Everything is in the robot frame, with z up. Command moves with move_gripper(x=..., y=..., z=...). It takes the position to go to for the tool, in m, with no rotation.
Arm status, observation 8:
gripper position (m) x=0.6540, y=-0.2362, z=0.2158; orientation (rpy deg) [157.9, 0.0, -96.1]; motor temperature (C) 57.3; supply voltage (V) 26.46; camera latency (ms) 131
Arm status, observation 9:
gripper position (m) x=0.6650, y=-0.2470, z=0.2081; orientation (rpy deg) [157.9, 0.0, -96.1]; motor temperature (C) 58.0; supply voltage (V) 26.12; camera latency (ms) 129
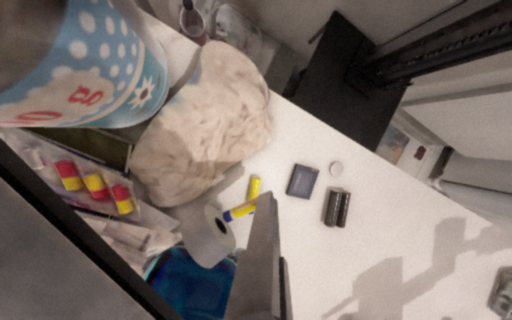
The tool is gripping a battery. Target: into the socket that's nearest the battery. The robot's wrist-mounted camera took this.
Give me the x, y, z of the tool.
x=0.6650, y=-0.2470, z=0.2081
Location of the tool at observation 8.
x=0.6540, y=-0.2362, z=0.2158
